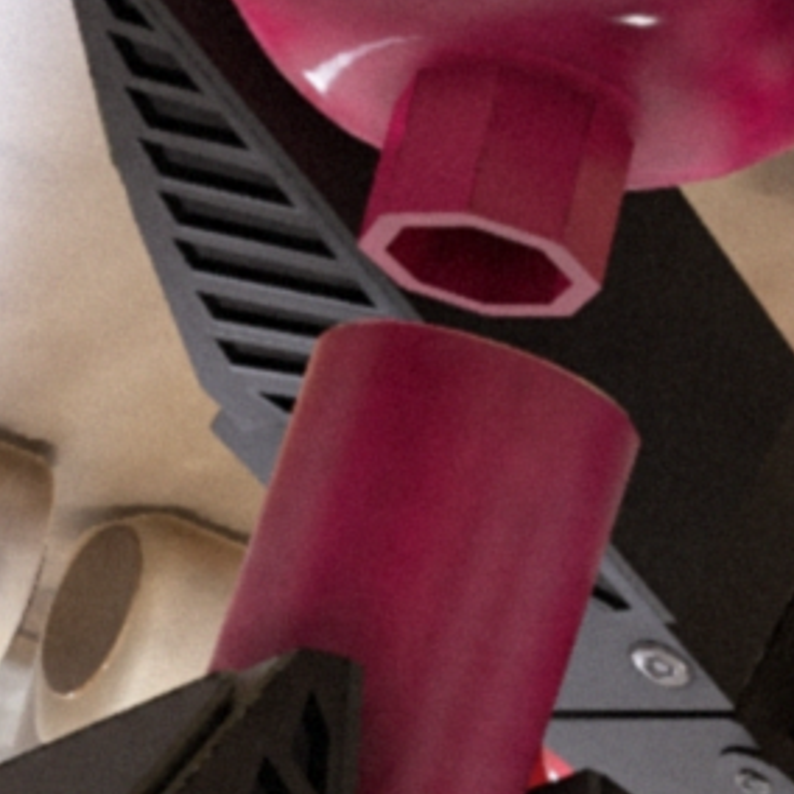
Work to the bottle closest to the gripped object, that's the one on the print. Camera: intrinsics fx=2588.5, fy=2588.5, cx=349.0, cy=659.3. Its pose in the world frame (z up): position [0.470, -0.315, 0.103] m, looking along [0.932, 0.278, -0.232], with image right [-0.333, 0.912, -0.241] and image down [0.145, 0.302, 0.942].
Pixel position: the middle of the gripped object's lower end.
(480, 385)
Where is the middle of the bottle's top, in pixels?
(478, 267)
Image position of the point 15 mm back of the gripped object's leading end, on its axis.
(393, 650)
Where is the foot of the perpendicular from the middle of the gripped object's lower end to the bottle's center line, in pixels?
(447, 393)
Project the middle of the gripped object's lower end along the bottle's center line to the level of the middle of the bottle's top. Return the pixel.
(512, 257)
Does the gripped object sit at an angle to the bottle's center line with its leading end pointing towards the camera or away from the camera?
towards
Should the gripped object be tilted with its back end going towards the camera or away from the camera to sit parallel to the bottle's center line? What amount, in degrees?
towards, 4 deg
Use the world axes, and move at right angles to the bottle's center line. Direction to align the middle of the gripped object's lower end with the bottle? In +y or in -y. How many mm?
-y, 0.8 mm
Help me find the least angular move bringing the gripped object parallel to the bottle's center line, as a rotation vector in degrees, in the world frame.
[-3, -5, 0]
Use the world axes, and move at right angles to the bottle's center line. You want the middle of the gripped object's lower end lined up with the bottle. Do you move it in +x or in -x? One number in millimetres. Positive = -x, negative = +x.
-2.8
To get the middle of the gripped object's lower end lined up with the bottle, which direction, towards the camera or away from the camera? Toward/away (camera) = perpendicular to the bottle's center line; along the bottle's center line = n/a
away
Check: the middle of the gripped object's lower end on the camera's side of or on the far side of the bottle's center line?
camera's side
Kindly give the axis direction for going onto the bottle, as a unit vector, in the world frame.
[0.00, 0.00, -1.00]
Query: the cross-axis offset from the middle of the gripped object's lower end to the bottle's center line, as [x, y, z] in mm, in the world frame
[2.8, -0.8, 0.0]
